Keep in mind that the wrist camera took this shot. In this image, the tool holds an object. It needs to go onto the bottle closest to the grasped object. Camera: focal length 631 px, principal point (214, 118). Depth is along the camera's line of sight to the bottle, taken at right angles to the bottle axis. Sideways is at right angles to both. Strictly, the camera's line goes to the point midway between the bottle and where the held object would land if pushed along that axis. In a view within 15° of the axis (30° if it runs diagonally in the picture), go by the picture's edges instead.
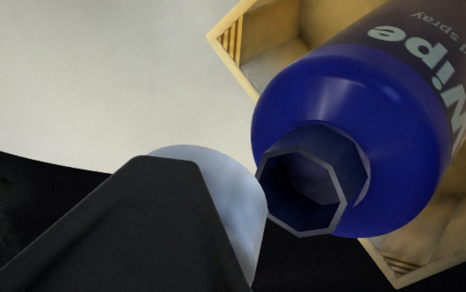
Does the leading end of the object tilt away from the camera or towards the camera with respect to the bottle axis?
away
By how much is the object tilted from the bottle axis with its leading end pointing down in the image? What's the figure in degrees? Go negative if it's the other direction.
-22
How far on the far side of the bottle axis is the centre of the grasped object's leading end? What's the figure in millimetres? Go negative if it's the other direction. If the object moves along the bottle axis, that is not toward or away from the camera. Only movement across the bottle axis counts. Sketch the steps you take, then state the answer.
Leading end at (197, 199), bottle at (297, 192)
Gap along the axis ≈ 24.1 mm
Pushed straight on, it lands at (253, 153)
Its miss has a component of 5.4 px away from the camera
Scale that way ≈ 3.42 px/mm
Offset = 5.4 / 3.42 = 1.6 mm
=> 1.6
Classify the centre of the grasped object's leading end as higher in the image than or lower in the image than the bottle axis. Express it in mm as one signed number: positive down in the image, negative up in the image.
-13.5
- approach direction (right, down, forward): [0.53, -0.35, 0.77]
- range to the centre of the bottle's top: 14.7 cm
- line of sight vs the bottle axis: 38°
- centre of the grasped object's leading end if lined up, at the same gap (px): (246, 246)
